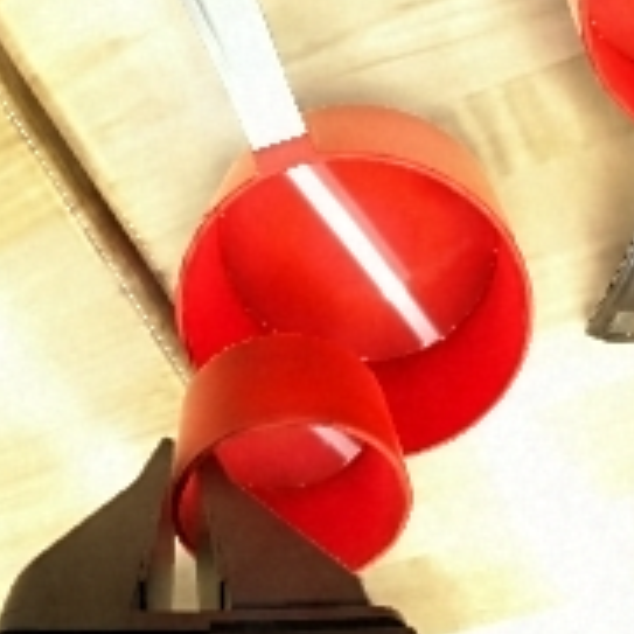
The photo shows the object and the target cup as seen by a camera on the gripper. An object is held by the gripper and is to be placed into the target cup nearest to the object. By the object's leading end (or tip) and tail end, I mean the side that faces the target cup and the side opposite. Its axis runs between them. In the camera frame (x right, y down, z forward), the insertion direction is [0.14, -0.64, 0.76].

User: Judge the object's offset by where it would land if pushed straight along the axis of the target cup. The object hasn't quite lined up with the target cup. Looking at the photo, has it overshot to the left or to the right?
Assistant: It has overshot to the left.
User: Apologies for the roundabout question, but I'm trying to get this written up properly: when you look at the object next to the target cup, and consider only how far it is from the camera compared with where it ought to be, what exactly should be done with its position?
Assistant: Move it closer to the camera
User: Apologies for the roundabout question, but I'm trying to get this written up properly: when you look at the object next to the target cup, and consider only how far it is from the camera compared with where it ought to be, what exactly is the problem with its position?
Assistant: It's too far from the camera
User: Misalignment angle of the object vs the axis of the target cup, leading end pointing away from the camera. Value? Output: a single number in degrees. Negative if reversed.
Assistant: 0
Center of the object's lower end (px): (282, 415)
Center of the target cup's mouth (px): (353, 325)
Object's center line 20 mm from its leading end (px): (287, 468)
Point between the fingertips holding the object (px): (185, 461)
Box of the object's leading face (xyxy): [182, 331, 380, 487]
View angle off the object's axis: 38°
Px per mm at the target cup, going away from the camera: 3.6
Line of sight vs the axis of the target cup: 31°
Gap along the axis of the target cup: 9.1 mm
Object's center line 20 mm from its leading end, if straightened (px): (273, 467)
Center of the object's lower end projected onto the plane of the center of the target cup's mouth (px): (285, 393)
